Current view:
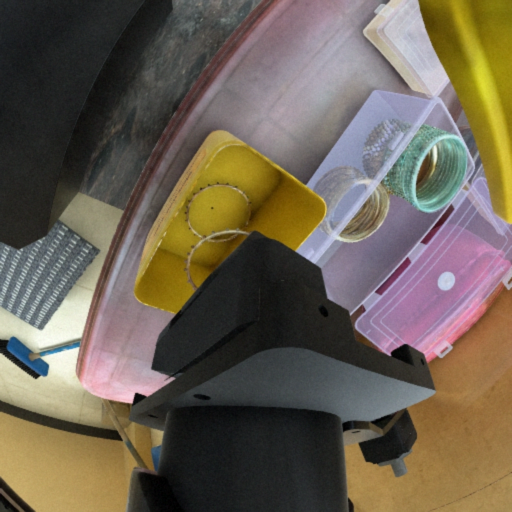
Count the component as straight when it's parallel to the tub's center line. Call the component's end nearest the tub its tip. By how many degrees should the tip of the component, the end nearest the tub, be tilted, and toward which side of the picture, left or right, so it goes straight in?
6° to the left

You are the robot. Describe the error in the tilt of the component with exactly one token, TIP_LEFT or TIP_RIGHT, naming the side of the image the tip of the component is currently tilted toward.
TIP_RIGHT

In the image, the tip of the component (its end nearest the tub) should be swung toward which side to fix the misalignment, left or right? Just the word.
left

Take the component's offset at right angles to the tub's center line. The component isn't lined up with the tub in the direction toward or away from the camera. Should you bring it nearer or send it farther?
Nearer

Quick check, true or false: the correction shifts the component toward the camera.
True

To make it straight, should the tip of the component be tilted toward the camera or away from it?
The tip should be tilted 5° toward the camera.

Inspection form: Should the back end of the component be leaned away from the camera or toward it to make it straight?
The back end should be leaned 5° away from the camera.

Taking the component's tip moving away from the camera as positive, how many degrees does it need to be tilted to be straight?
-5°
